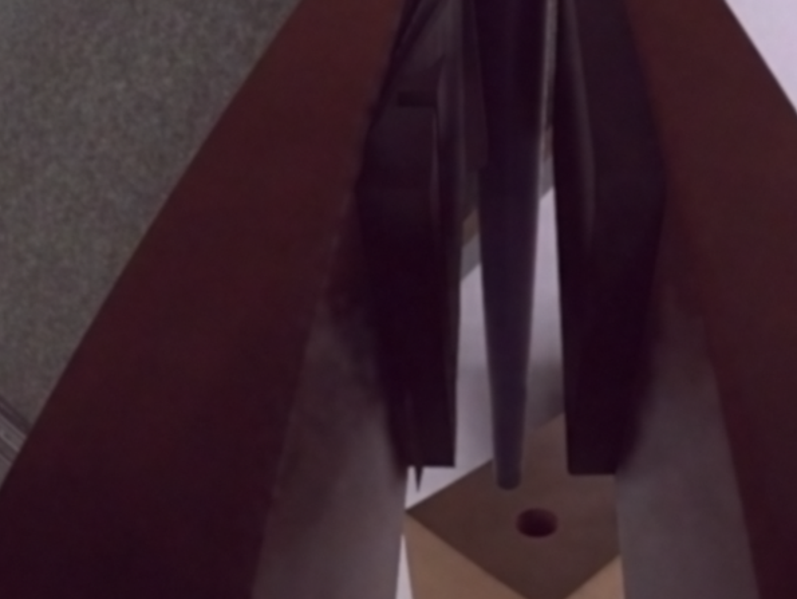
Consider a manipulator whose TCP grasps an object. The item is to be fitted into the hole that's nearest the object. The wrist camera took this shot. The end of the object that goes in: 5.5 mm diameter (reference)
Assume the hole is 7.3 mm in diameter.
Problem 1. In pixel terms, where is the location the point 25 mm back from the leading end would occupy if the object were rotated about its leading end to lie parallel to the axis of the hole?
(506, 353)

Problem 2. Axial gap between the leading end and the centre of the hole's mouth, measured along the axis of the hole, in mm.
12.4 mm

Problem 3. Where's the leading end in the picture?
(508, 484)

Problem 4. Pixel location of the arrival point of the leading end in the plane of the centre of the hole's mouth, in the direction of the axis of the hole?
(509, 537)

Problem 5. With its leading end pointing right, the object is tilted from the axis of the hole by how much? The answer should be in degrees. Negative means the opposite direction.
-0.7

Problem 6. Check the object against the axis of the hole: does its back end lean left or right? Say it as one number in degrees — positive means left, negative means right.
-0.7

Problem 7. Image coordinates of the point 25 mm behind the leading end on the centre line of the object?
(508, 391)

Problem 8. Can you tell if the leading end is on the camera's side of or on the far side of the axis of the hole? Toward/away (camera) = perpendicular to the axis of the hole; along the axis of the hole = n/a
Camera's side

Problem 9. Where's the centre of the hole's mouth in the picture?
(537, 522)

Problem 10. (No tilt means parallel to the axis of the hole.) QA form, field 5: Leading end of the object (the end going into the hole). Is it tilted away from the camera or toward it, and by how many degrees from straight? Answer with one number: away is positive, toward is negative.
17.8°

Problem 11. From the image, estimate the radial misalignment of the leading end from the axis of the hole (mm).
5.7
